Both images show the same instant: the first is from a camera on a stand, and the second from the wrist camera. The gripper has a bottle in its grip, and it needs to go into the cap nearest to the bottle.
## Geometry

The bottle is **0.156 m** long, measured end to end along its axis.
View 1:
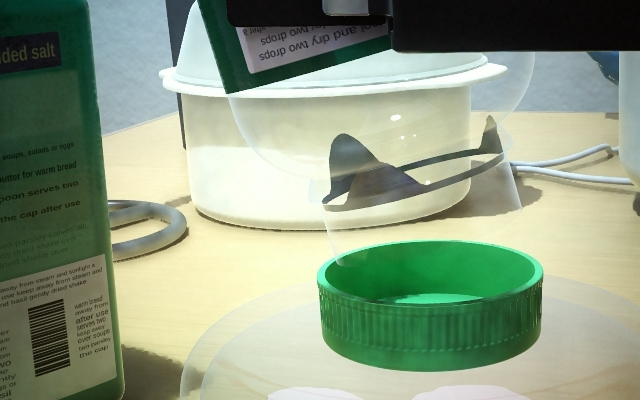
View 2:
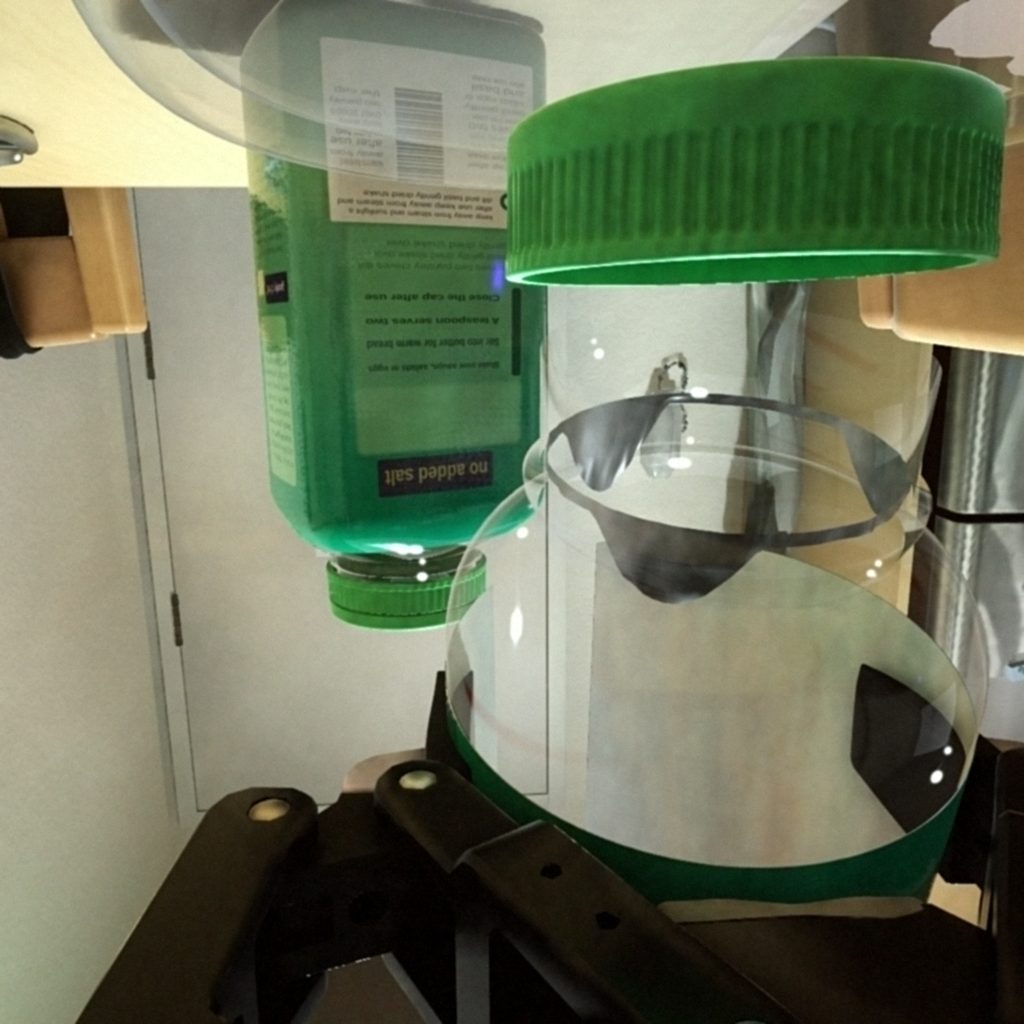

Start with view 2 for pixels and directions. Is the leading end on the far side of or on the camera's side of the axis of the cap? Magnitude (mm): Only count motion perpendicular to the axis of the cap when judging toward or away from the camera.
0.2 mm to the camera's side
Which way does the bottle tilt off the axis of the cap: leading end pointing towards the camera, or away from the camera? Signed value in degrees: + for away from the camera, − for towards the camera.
-14.0
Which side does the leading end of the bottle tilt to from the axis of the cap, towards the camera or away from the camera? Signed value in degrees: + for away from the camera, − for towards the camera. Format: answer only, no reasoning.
-14.0
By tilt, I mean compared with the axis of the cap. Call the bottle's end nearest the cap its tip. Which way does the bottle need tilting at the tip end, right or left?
Left
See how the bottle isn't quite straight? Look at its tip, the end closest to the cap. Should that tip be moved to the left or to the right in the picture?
Left
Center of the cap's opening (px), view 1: (428, 271)
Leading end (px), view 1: (428, 234)
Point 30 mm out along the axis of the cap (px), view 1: (425, 160)
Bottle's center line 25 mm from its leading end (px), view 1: (402, 143)
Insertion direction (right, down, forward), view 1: [0.05, 0.97, 0.22]
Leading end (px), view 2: (731, 348)
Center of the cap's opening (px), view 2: (734, 269)
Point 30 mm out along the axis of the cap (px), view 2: (724, 496)
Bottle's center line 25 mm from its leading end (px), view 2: (712, 517)
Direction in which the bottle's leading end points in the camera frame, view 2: [-0.01, -0.89, -0.46]
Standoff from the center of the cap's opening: 10.1 mm
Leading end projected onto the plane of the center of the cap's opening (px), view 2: (735, 269)
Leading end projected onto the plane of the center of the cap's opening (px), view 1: (429, 271)
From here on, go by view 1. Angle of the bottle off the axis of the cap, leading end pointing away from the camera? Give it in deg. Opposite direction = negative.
-3.6
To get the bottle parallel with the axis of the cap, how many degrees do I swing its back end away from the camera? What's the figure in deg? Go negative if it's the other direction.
-3.6
